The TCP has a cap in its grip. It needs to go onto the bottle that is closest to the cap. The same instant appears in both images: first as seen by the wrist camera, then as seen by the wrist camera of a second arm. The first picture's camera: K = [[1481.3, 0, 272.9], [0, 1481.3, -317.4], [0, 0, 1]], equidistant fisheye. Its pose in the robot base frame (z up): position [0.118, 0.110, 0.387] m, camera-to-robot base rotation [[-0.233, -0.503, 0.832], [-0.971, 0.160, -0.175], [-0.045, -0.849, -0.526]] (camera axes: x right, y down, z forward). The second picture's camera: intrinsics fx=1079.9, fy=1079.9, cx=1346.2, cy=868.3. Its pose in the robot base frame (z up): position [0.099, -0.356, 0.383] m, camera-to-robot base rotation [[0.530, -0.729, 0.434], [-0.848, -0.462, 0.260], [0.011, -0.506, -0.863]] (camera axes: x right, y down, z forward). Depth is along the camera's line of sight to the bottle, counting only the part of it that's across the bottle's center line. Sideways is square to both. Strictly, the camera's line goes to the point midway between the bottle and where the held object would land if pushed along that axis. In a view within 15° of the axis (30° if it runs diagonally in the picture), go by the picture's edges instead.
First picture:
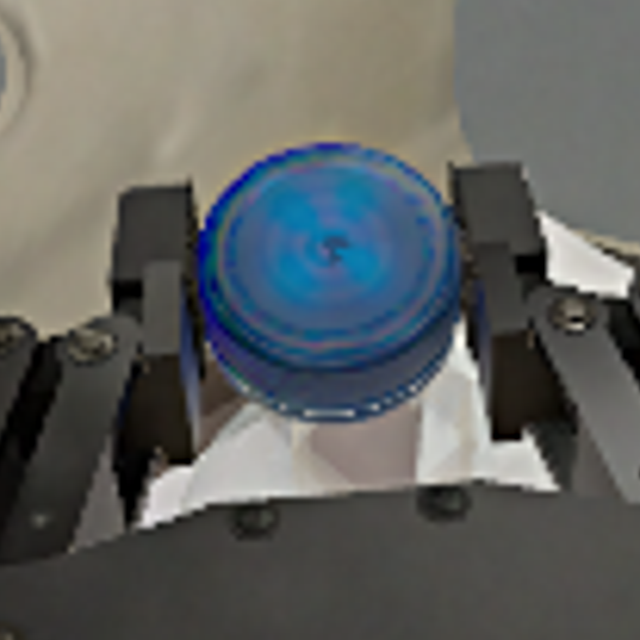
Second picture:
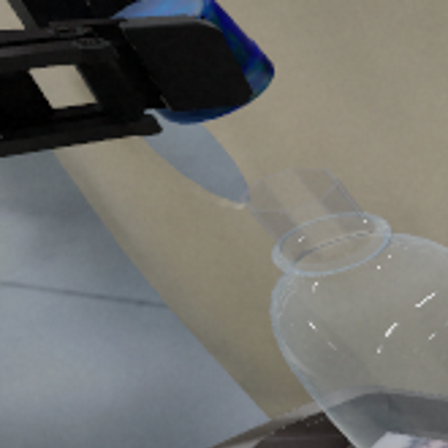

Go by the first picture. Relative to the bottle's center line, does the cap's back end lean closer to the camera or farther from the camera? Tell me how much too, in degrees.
Closer, 7.4°
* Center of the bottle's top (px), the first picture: (383, 413)
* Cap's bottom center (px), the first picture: (331, 312)
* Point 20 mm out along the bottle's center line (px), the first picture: (385, 335)
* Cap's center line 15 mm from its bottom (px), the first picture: (329, 256)
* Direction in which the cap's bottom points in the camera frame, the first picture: [0.05, 0.77, 0.63]
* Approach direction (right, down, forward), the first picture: [0.04, 0.85, 0.53]
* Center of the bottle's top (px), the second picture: (290, 189)
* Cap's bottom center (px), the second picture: (218, 90)
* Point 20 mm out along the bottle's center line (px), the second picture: (229, 113)
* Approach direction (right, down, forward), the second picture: [-0.01, 0.51, 0.86]
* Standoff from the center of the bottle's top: 23 mm
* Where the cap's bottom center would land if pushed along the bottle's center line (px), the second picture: (288, 178)
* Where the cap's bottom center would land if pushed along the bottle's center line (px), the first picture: (334, 404)
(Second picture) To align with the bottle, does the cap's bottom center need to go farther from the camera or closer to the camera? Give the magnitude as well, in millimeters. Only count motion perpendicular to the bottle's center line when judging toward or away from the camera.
Closer, 7 mm
